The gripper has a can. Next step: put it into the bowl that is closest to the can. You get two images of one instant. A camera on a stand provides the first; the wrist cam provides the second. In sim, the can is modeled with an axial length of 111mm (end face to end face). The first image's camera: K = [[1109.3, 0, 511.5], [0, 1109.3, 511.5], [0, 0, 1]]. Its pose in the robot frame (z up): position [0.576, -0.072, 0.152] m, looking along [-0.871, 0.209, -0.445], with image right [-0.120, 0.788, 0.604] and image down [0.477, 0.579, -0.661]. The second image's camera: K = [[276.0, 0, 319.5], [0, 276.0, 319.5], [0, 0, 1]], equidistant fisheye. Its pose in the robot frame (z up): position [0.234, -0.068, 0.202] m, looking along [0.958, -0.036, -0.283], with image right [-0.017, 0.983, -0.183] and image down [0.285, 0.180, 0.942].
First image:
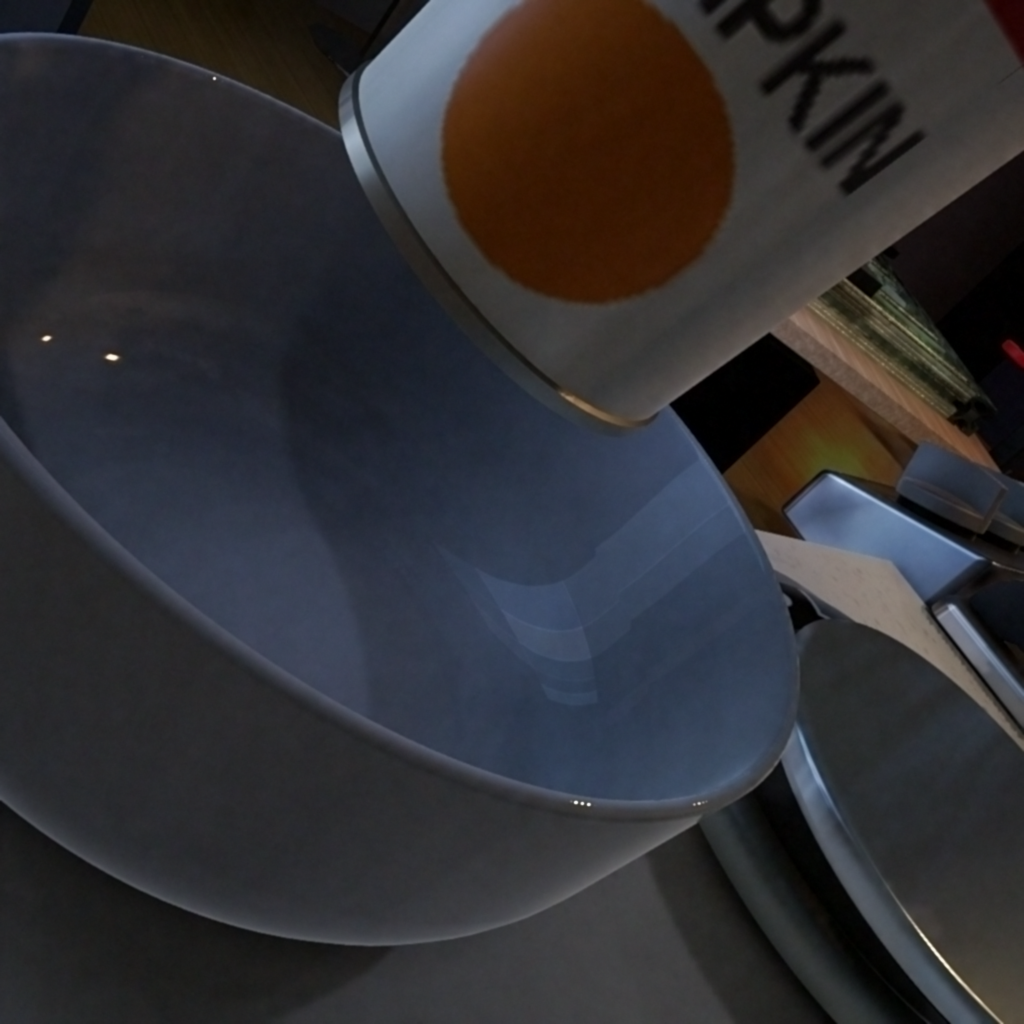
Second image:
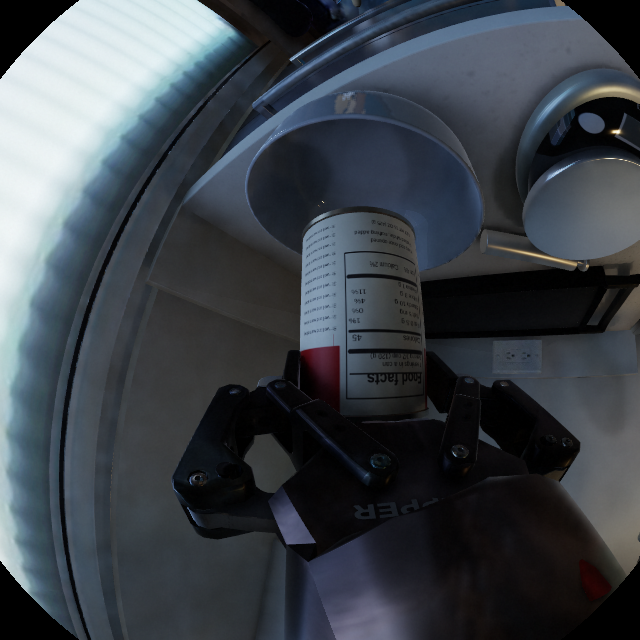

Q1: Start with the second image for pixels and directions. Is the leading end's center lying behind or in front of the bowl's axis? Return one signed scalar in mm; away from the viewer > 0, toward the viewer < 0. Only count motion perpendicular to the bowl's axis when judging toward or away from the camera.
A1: -7.4
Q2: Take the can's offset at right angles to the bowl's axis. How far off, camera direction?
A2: 7.4 mm too close to the camera.
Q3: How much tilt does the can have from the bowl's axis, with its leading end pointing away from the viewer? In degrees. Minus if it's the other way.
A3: -3.9
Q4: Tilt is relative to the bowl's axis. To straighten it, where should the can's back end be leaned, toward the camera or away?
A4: It should be leaned toward the camera.
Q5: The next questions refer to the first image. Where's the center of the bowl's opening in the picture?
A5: (423, 373)
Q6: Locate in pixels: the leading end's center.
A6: (509, 252)
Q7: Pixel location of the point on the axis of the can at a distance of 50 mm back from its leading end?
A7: (749, 45)
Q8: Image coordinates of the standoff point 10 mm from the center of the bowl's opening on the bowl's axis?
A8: (456, 331)
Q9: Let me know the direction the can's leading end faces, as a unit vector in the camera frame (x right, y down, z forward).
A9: [-0.73, 0.52, 0.45]
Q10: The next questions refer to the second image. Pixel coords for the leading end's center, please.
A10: (358, 239)
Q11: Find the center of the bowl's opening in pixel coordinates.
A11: (362, 218)
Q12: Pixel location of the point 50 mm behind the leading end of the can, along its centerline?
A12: (361, 311)
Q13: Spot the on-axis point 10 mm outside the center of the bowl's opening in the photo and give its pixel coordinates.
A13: (360, 229)
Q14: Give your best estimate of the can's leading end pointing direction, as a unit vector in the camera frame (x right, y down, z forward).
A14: [0.01, -0.97, 0.23]
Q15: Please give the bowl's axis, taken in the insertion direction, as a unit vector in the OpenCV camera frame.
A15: [0.18, -0.94, 0.28]
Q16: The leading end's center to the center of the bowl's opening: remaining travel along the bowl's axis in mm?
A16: 24.6 mm
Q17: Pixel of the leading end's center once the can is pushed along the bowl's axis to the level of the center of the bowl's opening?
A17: (362, 212)
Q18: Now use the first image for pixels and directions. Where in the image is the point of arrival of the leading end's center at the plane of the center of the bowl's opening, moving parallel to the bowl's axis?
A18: (427, 355)
